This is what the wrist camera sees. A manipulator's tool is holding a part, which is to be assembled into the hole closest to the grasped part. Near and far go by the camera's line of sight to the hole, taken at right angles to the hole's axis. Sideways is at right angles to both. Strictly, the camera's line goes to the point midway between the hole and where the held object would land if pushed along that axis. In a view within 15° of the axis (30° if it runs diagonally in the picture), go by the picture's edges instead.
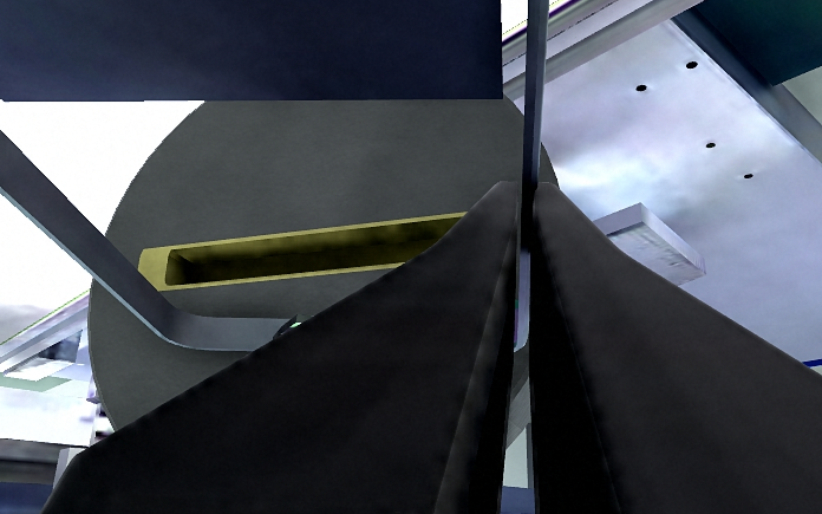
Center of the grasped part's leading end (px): [348, 339]
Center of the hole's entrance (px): [308, 252]
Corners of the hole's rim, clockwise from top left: [169, 249], [466, 216], [466, 256], [163, 286]
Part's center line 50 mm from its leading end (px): [282, 220]
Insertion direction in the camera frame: [0.25, 0.37, 0.90]
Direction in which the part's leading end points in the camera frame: [0.07, 0.46, 0.88]
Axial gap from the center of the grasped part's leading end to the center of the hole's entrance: 9.4 mm
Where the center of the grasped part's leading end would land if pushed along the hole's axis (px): [363, 350]
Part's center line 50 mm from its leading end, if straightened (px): [223, 251]
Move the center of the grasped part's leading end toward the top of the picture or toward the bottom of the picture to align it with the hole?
Up
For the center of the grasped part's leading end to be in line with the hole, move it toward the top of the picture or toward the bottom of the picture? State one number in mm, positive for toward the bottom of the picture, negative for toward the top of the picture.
-9.7
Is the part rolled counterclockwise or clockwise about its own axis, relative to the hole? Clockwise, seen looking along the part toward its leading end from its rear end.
Clockwise
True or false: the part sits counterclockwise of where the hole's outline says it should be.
False.
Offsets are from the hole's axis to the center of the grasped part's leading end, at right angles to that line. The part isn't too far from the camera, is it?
No, it isn't.
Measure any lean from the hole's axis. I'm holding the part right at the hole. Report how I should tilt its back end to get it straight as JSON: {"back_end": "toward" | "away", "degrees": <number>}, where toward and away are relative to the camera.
{"back_end": "away", "degrees": 5}
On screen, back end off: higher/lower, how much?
Higher, 11°
